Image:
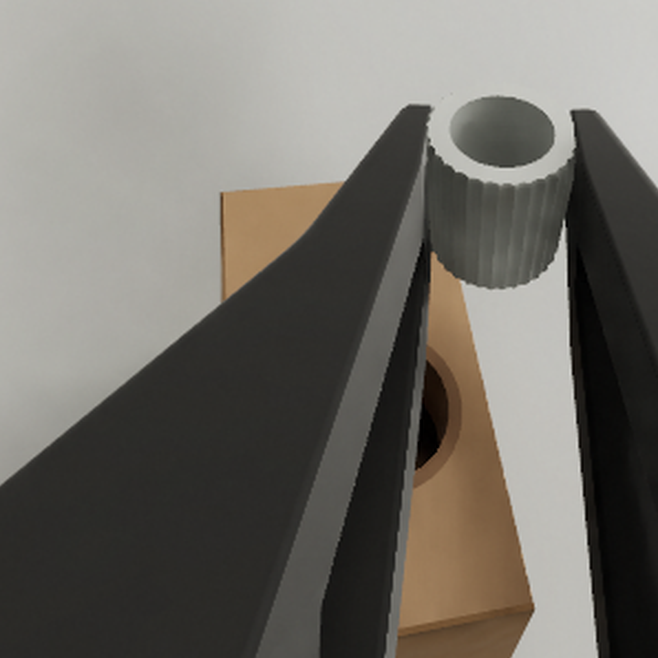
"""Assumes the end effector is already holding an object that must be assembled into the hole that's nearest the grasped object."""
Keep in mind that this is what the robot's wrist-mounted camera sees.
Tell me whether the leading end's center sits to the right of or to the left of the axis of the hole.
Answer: Right

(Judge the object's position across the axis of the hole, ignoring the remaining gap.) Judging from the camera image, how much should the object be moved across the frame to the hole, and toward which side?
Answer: 8 mm toward the left

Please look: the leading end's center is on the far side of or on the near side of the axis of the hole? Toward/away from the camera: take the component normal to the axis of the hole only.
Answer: Far side

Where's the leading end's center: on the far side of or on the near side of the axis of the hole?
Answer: Far side

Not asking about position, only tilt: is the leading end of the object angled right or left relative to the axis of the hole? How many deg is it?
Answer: 7.0 deg right

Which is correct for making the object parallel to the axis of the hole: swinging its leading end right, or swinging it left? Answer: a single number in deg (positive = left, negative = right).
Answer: 7.0

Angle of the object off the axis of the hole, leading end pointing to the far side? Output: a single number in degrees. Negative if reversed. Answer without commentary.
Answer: -7.7

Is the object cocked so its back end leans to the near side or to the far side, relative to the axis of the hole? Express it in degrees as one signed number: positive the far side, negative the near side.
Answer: 7.7
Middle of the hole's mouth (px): (380, 407)
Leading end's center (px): (493, 242)
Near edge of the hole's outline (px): (361, 478)
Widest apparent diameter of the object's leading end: 129 px
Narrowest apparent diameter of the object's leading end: 99 px
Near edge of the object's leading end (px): (482, 293)
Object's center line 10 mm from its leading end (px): (498, 174)
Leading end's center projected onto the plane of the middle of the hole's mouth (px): (463, 354)
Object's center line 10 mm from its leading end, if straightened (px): (508, 186)
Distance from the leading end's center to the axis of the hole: 12 mm
